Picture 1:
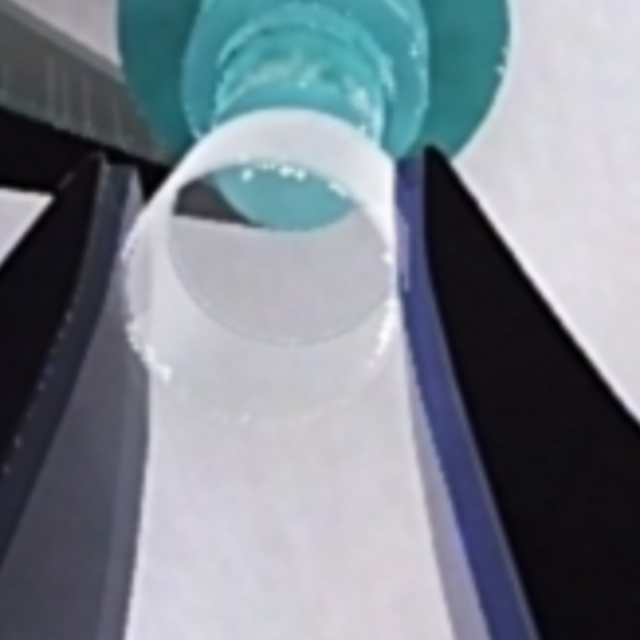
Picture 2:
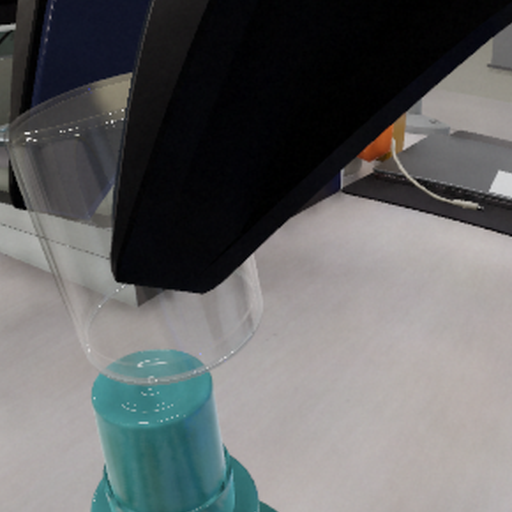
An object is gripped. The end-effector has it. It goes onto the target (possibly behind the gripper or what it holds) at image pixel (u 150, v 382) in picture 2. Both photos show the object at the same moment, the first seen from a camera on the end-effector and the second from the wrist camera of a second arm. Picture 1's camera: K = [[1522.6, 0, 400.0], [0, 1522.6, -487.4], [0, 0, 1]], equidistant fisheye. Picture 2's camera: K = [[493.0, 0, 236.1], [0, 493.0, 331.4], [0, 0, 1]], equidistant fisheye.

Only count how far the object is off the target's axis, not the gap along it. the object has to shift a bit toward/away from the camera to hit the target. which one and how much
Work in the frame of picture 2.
toward, 1.6 mm

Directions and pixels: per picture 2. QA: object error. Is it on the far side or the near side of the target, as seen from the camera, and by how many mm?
Far side, 1.6 mm

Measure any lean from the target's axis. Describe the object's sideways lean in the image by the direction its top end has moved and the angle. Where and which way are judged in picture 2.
Left, 9°

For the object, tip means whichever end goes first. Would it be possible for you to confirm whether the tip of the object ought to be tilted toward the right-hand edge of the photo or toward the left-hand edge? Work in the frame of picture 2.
It ought to be tilted toward the left-hand edge.

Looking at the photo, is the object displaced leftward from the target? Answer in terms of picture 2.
No

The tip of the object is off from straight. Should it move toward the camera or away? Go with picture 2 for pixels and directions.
toward

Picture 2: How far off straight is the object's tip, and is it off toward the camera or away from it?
6°, away from the camera

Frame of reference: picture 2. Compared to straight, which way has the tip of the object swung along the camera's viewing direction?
Away from the camera
